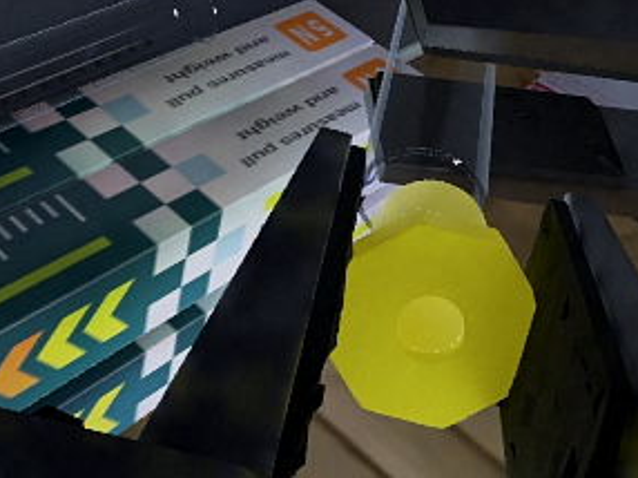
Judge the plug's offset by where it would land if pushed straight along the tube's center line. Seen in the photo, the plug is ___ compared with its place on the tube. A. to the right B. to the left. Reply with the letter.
A
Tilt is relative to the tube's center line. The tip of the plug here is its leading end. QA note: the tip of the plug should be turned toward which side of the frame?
Right
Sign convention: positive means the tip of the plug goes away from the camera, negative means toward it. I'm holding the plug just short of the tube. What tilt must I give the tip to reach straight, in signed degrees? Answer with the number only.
-20
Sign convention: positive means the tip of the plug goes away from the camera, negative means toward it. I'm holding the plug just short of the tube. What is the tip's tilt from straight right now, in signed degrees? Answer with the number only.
20
